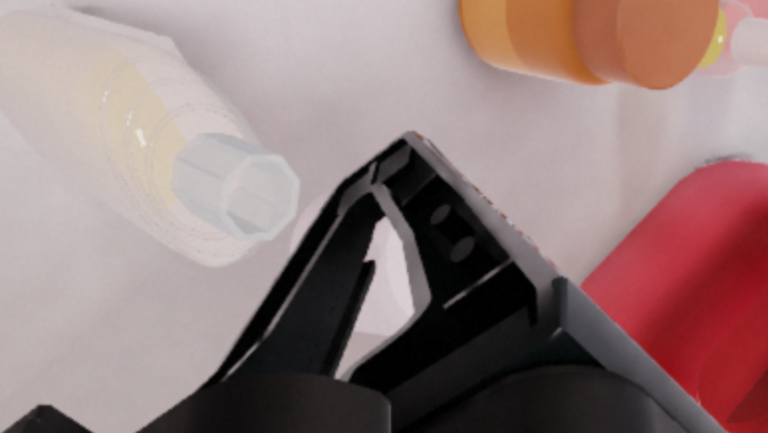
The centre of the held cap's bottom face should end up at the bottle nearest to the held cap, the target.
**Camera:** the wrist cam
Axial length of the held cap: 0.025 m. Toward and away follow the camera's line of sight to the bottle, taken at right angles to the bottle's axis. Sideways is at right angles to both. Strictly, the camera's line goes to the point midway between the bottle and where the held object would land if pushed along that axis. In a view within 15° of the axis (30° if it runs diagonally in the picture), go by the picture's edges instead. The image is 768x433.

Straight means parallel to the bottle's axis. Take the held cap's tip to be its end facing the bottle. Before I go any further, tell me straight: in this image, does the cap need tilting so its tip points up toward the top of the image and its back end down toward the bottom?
Yes
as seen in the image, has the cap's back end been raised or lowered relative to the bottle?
it's been raised.
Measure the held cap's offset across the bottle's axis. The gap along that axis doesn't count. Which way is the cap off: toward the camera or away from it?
Toward the camera, 4.7 mm.
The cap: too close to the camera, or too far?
Too close
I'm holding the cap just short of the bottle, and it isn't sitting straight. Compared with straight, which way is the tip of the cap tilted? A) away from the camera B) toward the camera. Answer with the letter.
A
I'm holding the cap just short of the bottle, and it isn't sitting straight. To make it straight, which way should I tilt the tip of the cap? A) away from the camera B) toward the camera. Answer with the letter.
B
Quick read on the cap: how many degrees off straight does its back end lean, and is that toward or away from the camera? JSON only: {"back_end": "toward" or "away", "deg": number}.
{"back_end": "toward", "deg": 10}
